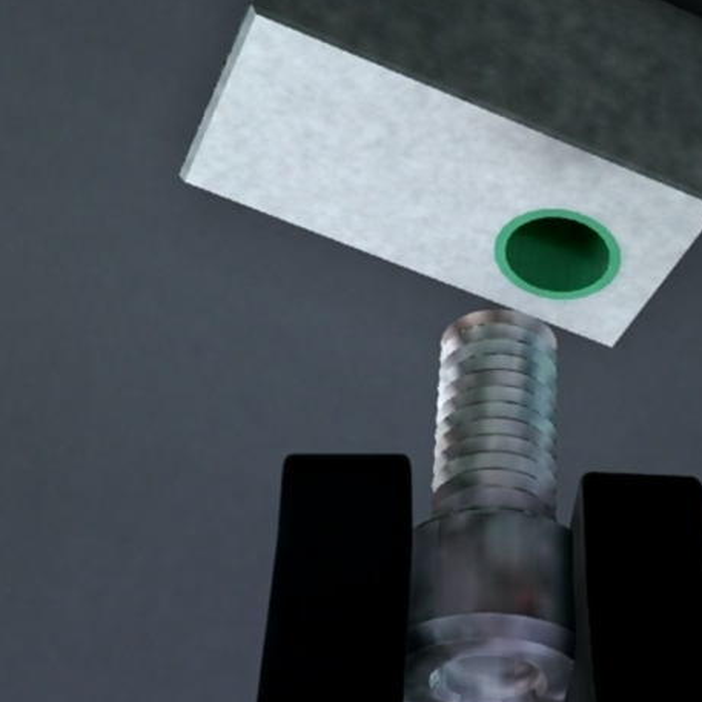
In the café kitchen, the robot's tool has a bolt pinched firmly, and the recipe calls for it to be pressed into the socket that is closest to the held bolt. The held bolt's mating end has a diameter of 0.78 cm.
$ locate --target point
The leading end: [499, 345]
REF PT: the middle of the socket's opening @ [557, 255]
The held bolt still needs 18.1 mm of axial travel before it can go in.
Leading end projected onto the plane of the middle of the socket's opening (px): [526, 170]
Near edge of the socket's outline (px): [563, 217]
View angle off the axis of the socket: 45°
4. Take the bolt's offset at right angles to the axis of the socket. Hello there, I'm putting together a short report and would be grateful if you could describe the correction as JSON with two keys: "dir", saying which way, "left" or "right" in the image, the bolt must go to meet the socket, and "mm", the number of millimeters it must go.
{"dir": "right", "mm": 3.3}
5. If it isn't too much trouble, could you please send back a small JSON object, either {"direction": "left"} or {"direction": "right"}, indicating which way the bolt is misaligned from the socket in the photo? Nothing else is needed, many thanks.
{"direction": "left"}
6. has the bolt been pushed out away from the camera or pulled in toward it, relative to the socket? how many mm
pulled in toward the camera, 8.7 mm
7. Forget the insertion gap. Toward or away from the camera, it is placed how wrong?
Too much toward the camera
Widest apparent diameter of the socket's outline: 106 px
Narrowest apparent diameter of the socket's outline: 75 px
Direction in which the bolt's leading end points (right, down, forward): [0.00, -0.71, 0.70]
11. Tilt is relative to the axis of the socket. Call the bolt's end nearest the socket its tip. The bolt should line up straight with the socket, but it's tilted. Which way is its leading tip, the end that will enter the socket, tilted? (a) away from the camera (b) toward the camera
b
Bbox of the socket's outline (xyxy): [504, 217, 610, 292]
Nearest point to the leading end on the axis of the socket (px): [535, 432]
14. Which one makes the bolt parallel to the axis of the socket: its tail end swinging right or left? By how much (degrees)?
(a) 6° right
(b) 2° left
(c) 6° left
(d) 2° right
c
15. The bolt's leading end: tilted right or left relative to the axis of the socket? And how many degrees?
Left, 6°
